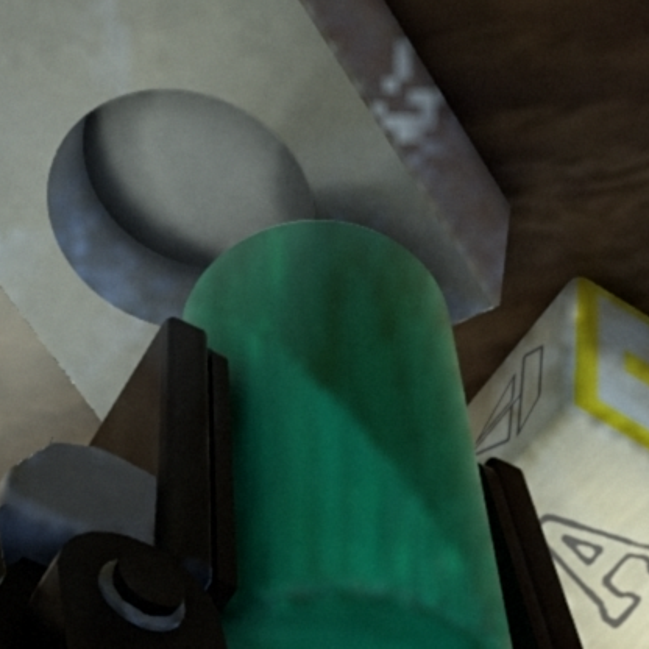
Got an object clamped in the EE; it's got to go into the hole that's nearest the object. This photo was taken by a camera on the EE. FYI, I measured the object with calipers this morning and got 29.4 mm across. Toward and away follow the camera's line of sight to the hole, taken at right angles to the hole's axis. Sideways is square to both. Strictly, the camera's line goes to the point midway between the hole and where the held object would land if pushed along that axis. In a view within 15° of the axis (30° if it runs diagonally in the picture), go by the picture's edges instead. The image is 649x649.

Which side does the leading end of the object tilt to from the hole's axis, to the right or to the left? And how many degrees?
left, 9 deg
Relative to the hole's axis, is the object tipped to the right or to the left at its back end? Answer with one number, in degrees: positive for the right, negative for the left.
9
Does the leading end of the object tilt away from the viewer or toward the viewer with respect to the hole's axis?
away
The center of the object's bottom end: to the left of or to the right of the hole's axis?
right
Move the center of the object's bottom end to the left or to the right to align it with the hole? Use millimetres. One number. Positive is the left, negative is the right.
18.7
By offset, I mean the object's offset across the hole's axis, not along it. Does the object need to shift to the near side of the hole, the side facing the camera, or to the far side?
near
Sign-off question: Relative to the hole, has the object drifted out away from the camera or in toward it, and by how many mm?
Out away from the camera, 3.7 mm
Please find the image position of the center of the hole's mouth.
(180, 213)
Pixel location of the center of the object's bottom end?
(315, 335)
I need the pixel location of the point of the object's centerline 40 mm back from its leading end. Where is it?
(326, 576)
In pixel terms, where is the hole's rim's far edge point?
(142, 320)
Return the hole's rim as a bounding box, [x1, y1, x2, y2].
[47, 88, 315, 330]
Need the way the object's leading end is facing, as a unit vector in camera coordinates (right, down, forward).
[-0.06, -0.42, 0.91]
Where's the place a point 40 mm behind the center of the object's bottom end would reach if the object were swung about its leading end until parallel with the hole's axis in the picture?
(243, 582)
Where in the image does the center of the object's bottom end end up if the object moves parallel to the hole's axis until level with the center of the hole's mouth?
(326, 299)
